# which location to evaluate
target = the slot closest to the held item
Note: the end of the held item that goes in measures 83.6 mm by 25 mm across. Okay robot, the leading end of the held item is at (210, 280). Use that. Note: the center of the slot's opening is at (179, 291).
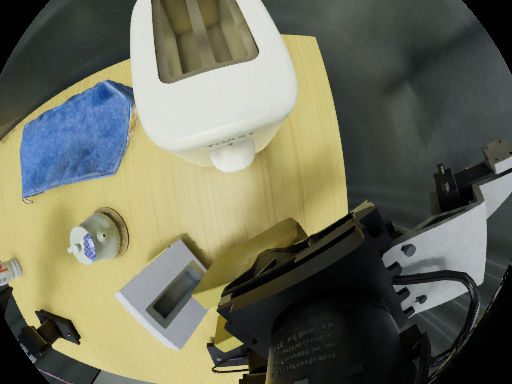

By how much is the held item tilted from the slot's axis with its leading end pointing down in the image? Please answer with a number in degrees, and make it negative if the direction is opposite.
1
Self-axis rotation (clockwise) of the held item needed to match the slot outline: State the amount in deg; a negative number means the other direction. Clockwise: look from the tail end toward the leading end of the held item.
1
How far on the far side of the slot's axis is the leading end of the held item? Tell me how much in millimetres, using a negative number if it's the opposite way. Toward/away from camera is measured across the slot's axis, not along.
33.9
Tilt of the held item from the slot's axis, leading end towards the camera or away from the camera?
Towards
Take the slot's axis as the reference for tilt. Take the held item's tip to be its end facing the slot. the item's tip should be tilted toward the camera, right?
no
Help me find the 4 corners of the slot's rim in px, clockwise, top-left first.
(190, 264), (203, 278), (168, 322), (151, 306)
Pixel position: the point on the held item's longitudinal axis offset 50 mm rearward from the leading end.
(238, 269)
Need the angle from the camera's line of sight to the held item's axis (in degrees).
42 deg
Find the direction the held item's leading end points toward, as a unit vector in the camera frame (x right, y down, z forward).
[-0.76, 0.52, 0.39]
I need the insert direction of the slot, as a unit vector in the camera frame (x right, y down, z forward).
[-0.72, 0.51, 0.46]
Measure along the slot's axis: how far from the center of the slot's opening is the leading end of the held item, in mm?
Hard to tell from this far: roughly 26 to 54 mm. A closer look would settle it.
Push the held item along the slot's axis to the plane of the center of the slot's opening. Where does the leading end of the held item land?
(199, 284)
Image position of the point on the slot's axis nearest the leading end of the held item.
(190, 288)
